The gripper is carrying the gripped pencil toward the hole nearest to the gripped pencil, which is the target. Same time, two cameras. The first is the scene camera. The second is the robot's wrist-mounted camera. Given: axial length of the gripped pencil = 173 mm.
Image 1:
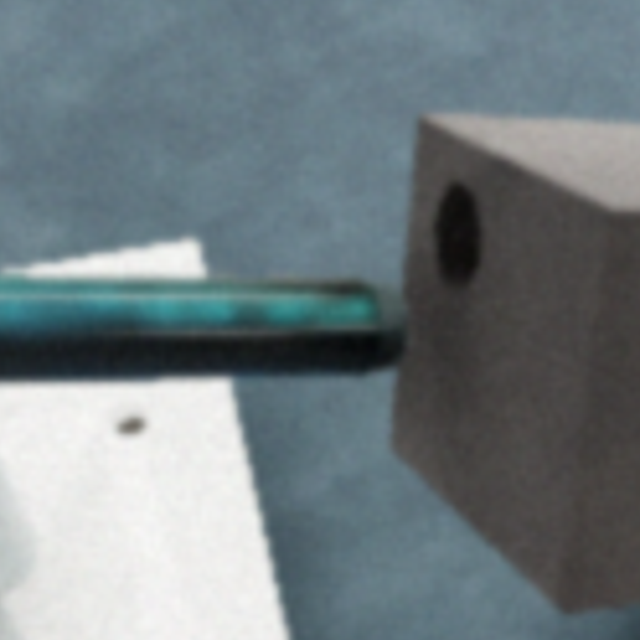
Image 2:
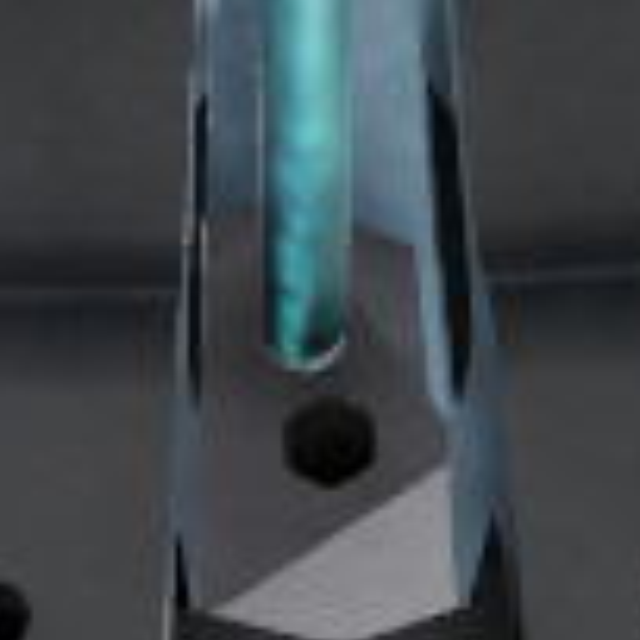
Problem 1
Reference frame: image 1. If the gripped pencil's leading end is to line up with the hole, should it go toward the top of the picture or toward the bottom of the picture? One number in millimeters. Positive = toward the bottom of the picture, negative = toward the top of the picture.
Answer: -6
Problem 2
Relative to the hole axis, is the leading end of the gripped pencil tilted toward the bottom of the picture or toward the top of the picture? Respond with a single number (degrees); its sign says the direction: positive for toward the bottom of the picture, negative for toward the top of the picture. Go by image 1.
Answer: 1
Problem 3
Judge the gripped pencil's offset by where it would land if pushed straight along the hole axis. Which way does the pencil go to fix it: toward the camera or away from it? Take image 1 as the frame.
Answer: Toward the camera, 4 mm.
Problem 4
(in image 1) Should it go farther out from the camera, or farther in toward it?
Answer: Farther in toward the camera, 4 mm.
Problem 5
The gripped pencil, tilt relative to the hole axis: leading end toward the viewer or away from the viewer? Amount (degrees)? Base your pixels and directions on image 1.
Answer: away, 1 degree
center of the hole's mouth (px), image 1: (457, 238)
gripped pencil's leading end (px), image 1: (397, 326)
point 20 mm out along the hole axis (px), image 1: (185, 236)
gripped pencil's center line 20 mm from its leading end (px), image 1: (130, 328)
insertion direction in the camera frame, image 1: [0.88, -0.09, 0.47]
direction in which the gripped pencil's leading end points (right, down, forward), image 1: [0.87, -0.08, 0.49]
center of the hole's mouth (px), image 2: (329, 441)
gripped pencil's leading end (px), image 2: (304, 341)
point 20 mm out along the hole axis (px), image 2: (330, 302)
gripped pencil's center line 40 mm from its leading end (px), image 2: (302, 46)
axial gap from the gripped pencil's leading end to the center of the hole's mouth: 3 mm
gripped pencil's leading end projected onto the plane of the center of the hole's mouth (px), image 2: (304, 361)
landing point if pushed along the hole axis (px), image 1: (435, 325)
